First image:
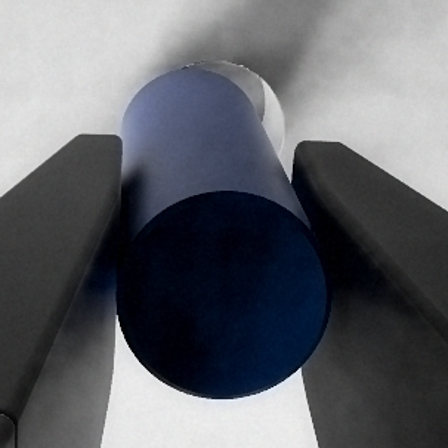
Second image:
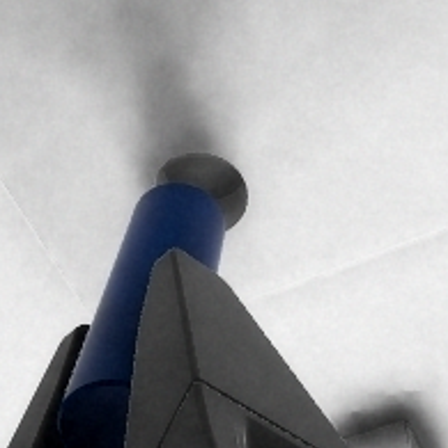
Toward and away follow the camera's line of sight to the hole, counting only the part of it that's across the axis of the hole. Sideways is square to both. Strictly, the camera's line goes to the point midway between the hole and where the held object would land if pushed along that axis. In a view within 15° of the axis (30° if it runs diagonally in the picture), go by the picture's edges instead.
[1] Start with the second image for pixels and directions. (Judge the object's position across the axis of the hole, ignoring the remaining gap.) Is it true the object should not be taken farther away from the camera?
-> Yes

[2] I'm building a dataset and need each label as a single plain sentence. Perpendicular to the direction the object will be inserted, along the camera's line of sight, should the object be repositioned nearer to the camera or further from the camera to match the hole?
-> It should be repositioned nearer to the camera.

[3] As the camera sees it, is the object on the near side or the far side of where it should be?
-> the far side

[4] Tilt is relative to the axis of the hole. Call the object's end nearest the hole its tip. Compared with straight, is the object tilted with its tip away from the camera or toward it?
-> It's tilted with its tip toward the camera.

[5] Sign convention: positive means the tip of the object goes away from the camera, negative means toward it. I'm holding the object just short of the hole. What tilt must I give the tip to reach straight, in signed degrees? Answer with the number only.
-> 2

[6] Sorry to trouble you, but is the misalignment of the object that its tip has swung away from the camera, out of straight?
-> No

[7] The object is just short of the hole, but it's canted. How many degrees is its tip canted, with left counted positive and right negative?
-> -2°

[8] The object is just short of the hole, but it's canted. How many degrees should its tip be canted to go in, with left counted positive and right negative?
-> +2°

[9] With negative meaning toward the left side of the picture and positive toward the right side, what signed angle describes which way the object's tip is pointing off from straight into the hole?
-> +2°

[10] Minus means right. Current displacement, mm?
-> 2.6 mm
